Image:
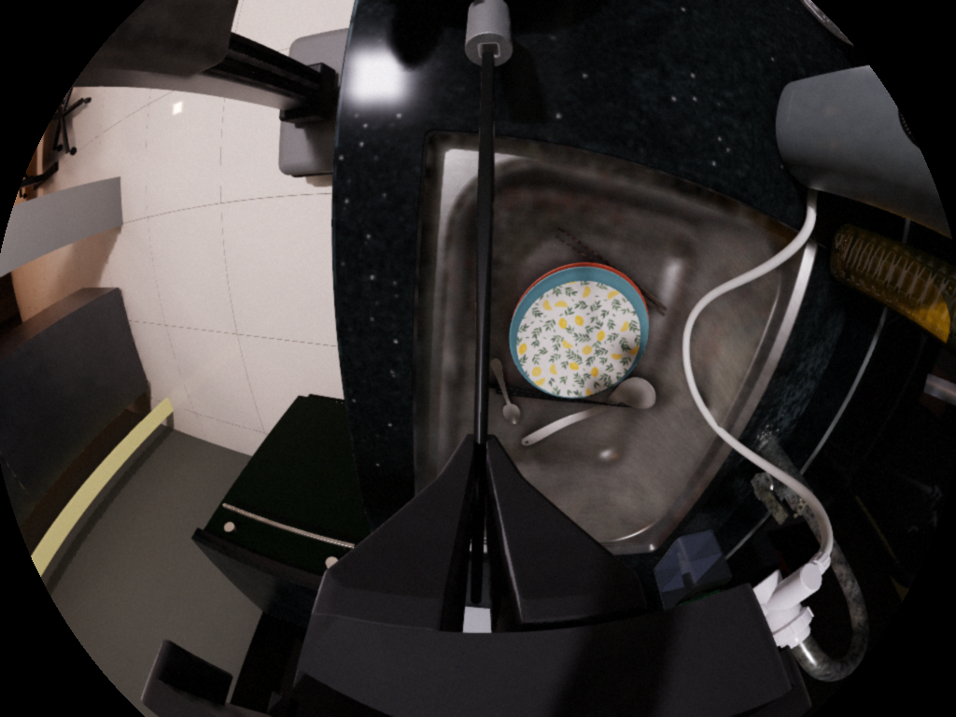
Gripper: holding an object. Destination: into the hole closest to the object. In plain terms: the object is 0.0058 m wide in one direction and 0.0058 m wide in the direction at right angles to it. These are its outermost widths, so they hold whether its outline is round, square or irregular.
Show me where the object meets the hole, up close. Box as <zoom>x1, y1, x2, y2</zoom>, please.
<zoom>440, 20, 540, 120</zoom>
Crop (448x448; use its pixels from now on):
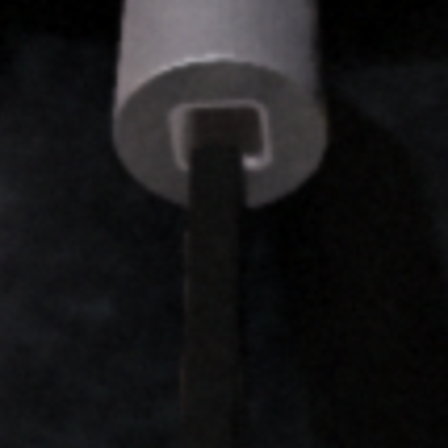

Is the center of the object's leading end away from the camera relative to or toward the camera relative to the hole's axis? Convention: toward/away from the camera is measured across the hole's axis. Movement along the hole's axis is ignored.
Toward

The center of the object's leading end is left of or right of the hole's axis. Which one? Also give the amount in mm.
0.3 mm left

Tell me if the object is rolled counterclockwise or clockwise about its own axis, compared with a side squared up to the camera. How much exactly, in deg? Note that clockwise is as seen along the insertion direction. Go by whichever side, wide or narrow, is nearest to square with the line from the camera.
Unclear from this view: somewhere between 12° clockwise and 16° counterclockwise. A closer look or another angle would help.

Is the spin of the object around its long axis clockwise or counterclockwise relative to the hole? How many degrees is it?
Can't tell exactly from this view: somewhere between 2° counterclockwise and 30° counterclockwise. A closer look or another angle would help.

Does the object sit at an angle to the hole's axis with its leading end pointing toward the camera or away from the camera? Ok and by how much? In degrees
1° away

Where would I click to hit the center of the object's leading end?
[217, 160]

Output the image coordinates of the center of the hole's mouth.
[220, 137]

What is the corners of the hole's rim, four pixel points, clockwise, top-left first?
[174, 109], [259, 104], [265, 164], [183, 169]

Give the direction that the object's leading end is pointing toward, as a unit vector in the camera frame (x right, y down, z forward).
[0.02, -1.00, 0.09]

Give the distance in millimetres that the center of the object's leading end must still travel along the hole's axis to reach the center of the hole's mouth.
11.5 mm

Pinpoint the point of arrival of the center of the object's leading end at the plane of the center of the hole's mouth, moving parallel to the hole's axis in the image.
[218, 112]

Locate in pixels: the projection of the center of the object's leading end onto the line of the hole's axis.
[220, 185]
